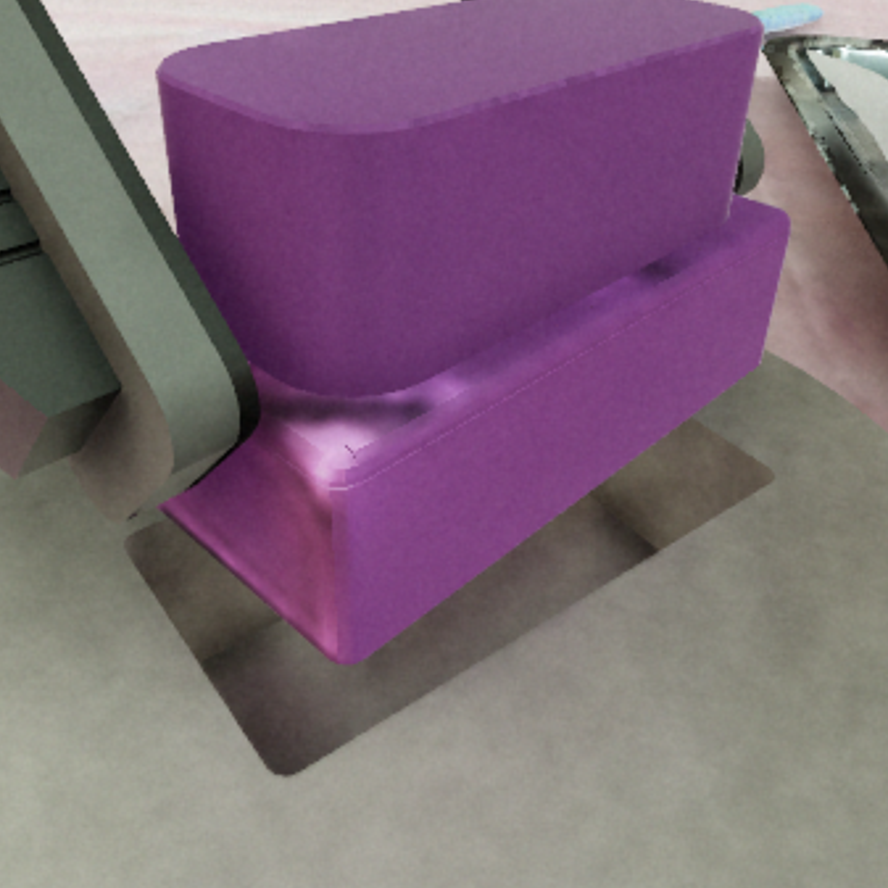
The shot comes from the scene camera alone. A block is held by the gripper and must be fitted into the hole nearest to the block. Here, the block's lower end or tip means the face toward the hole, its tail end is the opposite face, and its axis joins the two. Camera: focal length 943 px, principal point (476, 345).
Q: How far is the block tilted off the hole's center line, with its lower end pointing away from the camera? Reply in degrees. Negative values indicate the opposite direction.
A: -1
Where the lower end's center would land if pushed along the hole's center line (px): (475, 488)
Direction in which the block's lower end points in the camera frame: [-0.04, 0.86, 0.51]
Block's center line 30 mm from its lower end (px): (496, 131)
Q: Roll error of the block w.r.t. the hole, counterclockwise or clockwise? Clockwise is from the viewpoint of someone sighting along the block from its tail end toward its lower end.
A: Counterclockwise
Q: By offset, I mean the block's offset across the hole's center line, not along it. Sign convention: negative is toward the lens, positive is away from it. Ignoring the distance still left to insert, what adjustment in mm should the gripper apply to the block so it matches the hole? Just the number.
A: -2.7
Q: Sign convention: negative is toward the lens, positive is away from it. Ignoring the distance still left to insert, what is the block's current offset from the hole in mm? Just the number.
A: 2.7
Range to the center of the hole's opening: 10.2 cm
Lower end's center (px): (481, 413)
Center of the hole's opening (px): (473, 505)
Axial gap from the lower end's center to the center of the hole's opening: 10.3 mm
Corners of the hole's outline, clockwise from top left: (117, 538), (583, 347), (782, 476), (278, 785)
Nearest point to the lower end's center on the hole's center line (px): (479, 428)
